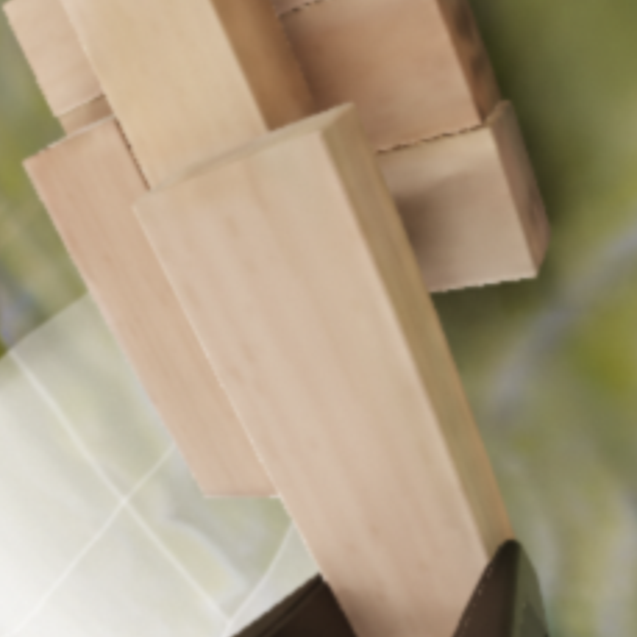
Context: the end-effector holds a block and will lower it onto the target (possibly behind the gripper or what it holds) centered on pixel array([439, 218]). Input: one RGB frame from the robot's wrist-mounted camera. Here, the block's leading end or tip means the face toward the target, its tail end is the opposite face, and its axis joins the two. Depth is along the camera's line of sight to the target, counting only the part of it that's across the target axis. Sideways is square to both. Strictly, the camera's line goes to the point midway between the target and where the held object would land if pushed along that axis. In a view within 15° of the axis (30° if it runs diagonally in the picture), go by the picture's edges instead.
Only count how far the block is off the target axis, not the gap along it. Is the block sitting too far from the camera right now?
Yes

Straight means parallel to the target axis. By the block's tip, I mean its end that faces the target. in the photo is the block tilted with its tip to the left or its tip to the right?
left

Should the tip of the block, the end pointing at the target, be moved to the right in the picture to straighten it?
Yes

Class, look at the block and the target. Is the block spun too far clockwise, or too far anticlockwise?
anticlockwise

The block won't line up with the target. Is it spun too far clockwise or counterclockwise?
It's spun 2° too far counterclockwise.

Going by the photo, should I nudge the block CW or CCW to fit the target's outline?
Nudge it 2° CW.

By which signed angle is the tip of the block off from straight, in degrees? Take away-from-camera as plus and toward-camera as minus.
+9°

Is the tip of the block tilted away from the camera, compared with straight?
Yes
